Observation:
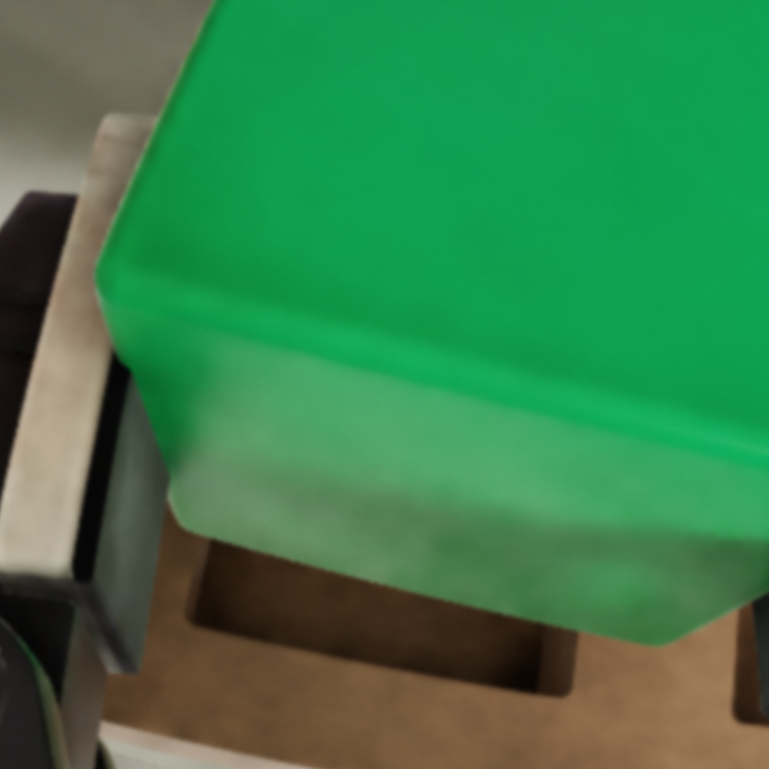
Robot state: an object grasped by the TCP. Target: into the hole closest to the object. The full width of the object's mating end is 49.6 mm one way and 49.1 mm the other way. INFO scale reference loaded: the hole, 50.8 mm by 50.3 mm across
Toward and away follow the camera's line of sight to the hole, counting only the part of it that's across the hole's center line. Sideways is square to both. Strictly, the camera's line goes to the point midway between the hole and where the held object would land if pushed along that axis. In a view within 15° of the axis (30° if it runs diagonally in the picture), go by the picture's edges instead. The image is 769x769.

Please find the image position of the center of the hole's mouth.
(411, 479)

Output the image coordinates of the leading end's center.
(474, 365)

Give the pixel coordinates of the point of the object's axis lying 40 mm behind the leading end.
(560, 134)

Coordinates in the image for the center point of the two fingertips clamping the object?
(488, 204)

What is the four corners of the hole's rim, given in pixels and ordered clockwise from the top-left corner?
(268, 275), (607, 353), (570, 700), (179, 623)

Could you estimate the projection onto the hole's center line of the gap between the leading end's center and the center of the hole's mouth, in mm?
36.1 mm

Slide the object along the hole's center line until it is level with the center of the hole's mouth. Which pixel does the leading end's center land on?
(415, 481)

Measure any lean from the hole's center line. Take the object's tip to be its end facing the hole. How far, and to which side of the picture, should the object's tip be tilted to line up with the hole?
2.8° to the left

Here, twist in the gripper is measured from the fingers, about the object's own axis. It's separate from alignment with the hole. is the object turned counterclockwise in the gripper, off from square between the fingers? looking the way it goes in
no

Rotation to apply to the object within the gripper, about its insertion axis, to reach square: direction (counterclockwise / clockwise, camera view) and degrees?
counterclockwise, 9.9°

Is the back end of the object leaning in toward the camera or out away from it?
toward

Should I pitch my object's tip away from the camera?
No.

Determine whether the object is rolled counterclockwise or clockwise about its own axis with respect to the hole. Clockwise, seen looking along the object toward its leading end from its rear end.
Clockwise

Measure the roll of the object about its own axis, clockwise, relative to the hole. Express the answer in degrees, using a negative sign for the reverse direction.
3.5
